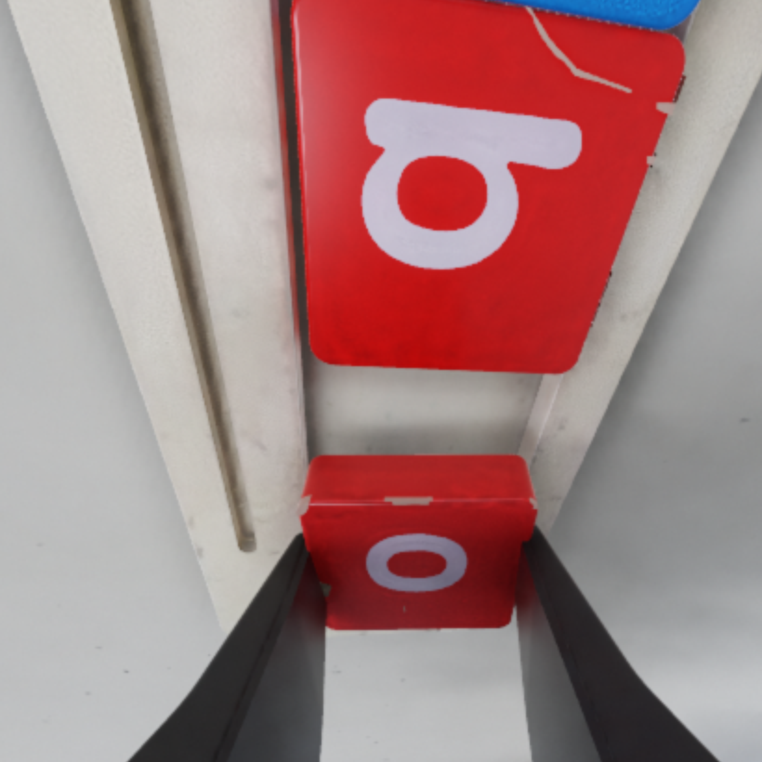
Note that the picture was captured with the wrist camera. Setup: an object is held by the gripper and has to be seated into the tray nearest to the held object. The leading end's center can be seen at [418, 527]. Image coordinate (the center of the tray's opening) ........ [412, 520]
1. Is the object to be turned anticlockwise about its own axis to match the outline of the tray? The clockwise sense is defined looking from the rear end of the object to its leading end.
No

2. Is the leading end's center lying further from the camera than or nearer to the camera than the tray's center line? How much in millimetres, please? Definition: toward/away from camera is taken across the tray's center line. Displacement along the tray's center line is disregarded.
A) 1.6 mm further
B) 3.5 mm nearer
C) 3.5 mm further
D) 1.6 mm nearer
D

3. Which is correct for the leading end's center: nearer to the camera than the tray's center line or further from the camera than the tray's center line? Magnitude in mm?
1.6 mm nearer

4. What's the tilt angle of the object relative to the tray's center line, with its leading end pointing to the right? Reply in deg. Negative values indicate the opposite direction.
5

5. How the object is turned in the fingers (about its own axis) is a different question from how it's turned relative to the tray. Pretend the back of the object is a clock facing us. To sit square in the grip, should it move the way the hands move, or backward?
It should move backward, 3°.

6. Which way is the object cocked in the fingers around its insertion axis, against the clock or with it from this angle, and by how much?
With the clock, 3°

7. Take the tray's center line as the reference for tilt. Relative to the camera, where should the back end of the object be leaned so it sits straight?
Away from the camera

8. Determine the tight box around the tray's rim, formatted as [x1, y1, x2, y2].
[293, 328, 573, 626]

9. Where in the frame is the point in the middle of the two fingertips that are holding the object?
[425, 557]

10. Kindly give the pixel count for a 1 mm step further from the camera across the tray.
3.7

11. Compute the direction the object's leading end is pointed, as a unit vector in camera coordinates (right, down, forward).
[-0.04, -0.67, 0.74]

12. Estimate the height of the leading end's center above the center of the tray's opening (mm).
2.8

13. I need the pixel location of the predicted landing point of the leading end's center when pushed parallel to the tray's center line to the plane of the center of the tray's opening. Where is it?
[416, 513]
